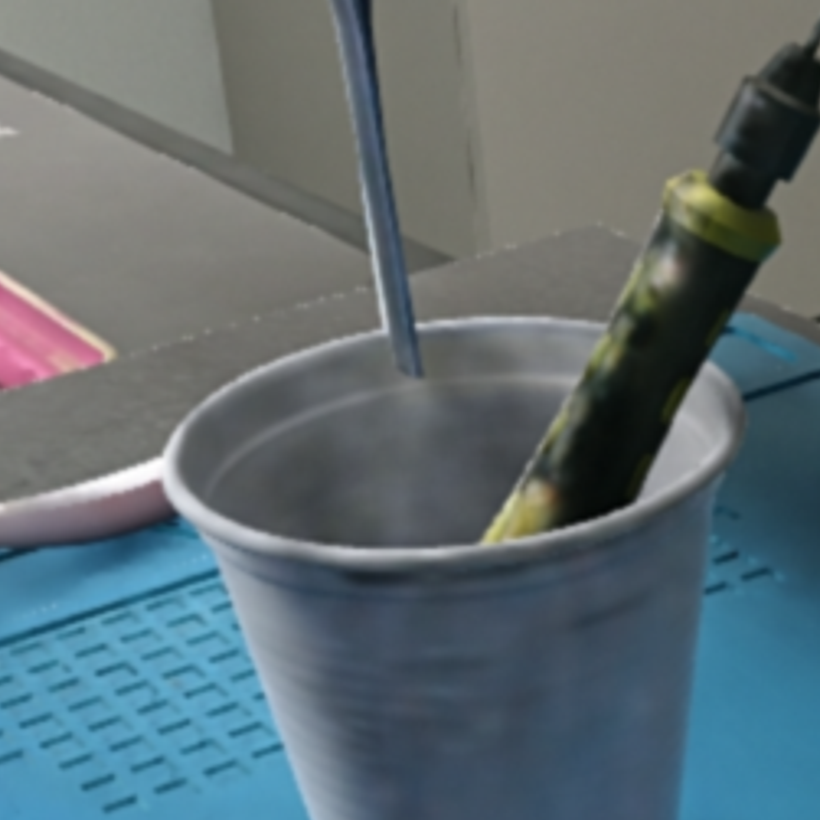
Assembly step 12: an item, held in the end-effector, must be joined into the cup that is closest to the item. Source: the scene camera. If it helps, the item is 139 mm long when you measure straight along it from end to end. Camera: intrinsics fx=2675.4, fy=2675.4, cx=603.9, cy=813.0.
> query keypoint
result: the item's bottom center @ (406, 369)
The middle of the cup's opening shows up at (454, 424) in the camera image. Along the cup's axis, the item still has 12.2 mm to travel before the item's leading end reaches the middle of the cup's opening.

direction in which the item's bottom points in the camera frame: [0.11, 0.88, 0.47]
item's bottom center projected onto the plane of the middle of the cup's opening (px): (418, 469)

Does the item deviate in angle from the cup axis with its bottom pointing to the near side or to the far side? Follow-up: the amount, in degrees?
near side, 4°

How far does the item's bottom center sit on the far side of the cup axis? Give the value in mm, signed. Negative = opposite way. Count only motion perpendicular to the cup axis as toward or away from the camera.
-11.8

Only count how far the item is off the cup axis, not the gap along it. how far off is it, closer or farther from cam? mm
closer, 11.8 mm

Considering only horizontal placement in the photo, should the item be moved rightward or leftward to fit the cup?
It should be moved rightward.

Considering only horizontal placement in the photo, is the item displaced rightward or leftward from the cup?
It's displaced leftward.

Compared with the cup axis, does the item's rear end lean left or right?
left

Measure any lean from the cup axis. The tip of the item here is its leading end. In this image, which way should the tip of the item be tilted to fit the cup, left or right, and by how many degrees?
Left, 2 degrees
